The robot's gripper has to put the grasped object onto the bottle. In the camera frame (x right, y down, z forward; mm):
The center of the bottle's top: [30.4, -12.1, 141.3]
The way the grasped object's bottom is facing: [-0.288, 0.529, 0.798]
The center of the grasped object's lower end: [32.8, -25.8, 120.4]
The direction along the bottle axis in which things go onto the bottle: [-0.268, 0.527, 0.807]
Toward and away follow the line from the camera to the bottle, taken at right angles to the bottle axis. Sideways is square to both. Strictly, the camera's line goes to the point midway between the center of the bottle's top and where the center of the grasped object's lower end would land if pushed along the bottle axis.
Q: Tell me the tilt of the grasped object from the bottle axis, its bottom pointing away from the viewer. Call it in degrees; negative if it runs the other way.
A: -1
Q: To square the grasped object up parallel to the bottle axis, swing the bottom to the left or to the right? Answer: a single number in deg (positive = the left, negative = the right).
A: -1
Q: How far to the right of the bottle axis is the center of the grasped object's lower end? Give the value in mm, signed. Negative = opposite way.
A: -3.7
